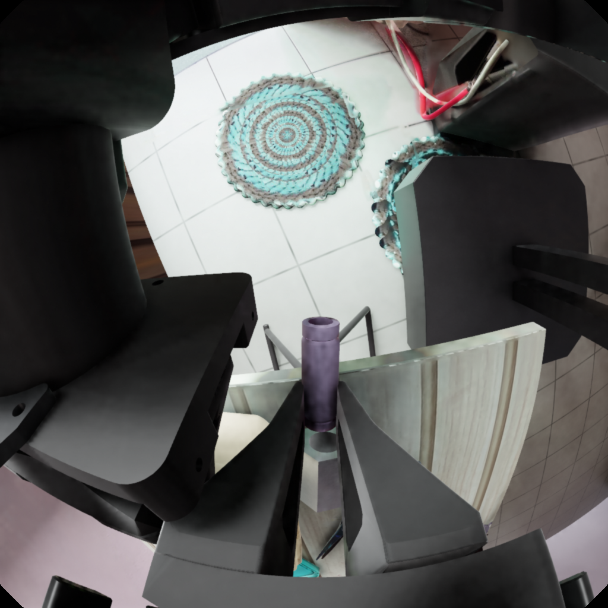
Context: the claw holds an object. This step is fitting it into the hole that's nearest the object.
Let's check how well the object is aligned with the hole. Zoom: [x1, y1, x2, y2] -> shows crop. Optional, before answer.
[210, 310, 400, 500]
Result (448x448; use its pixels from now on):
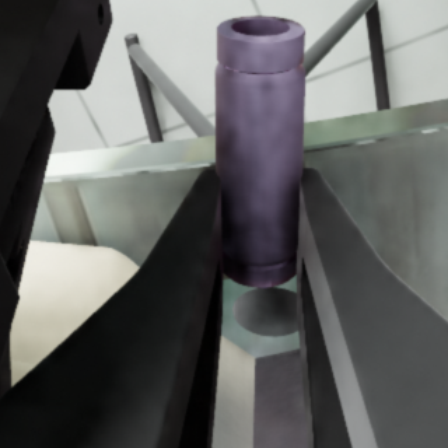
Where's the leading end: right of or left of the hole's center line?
left
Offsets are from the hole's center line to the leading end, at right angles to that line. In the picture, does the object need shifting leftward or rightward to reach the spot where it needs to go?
It needs shifting rightward.
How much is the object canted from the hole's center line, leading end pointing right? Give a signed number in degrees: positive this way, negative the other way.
0
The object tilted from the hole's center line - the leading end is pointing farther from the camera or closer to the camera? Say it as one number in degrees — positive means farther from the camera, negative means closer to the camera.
-1
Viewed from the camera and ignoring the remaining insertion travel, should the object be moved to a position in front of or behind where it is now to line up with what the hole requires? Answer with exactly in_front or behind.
behind
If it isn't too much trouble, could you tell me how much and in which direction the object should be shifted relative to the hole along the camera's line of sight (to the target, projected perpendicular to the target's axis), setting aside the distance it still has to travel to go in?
5 mm away from the camera
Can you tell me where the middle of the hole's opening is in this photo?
(271, 310)
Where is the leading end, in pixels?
(259, 266)
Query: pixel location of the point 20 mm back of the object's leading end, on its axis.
(260, 169)
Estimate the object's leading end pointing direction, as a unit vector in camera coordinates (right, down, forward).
[0.02, 0.97, 0.25]
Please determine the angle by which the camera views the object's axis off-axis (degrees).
52
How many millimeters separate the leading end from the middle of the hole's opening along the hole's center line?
15 mm
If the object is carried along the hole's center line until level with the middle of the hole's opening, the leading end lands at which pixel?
(258, 327)
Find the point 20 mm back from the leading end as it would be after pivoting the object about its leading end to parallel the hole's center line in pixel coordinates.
(261, 169)
